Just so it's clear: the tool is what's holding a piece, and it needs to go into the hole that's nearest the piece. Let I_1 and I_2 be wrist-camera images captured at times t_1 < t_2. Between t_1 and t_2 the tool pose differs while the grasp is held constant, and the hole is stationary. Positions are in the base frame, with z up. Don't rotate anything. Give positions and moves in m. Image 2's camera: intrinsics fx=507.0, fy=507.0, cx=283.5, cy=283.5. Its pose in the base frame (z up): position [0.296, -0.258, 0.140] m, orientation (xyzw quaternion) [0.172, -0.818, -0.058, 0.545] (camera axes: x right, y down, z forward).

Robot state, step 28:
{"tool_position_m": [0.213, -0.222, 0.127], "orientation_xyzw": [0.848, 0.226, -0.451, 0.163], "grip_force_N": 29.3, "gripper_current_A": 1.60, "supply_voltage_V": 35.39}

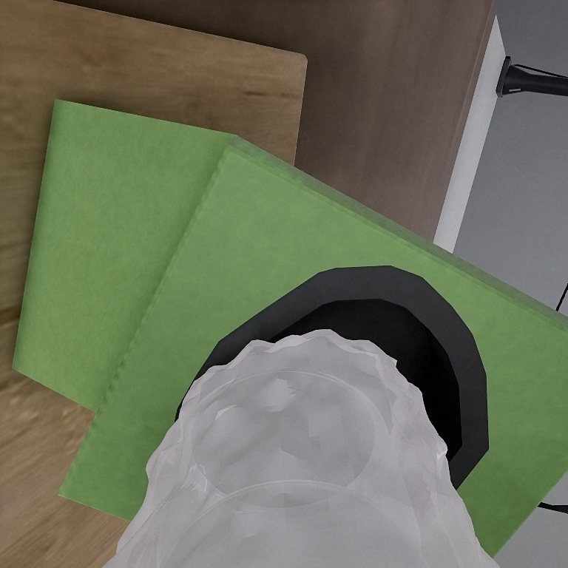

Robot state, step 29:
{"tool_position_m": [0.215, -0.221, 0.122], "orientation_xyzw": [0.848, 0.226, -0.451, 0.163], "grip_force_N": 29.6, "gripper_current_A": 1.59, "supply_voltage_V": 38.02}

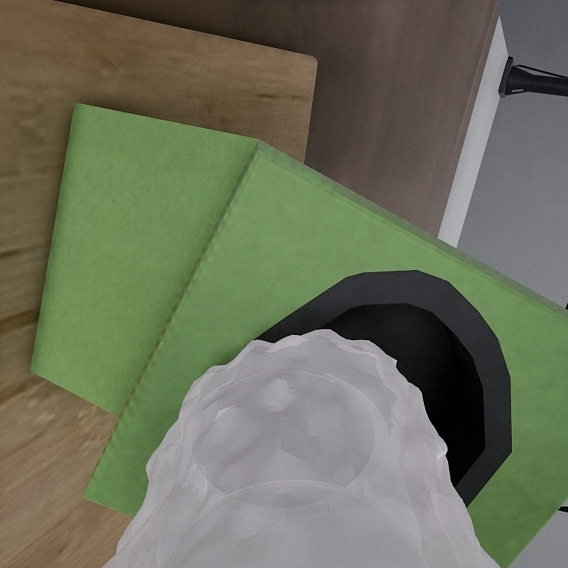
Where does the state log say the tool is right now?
[0.215, -0.221, 0.122]
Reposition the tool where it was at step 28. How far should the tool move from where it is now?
[-0.002, -0.001, 0.005]
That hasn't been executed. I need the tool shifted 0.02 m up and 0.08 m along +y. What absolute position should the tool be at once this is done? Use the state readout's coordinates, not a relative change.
[0.215, -0.141, 0.142]
